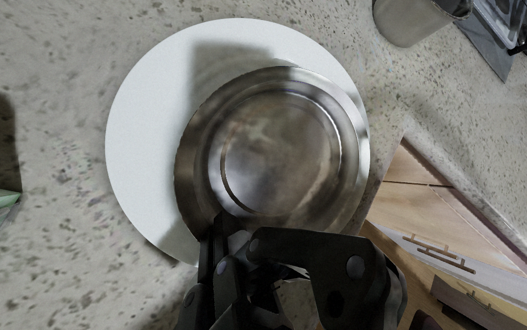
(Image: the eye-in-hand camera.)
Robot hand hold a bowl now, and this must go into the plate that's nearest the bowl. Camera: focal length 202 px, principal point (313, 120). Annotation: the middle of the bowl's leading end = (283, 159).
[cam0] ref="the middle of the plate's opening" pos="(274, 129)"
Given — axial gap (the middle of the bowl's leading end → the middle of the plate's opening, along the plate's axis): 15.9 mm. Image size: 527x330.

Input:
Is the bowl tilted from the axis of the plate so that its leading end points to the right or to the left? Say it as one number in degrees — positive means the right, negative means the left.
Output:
-4
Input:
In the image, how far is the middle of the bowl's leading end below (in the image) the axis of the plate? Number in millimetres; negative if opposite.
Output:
27
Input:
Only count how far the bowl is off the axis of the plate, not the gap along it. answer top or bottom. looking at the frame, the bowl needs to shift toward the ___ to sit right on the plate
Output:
top
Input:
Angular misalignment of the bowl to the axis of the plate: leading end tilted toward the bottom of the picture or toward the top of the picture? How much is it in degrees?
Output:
up, 11 deg
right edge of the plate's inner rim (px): (367, 136)
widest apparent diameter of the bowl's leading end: 147 px
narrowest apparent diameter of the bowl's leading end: 133 px
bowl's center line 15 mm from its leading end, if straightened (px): (288, 158)
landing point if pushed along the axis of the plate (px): (278, 159)
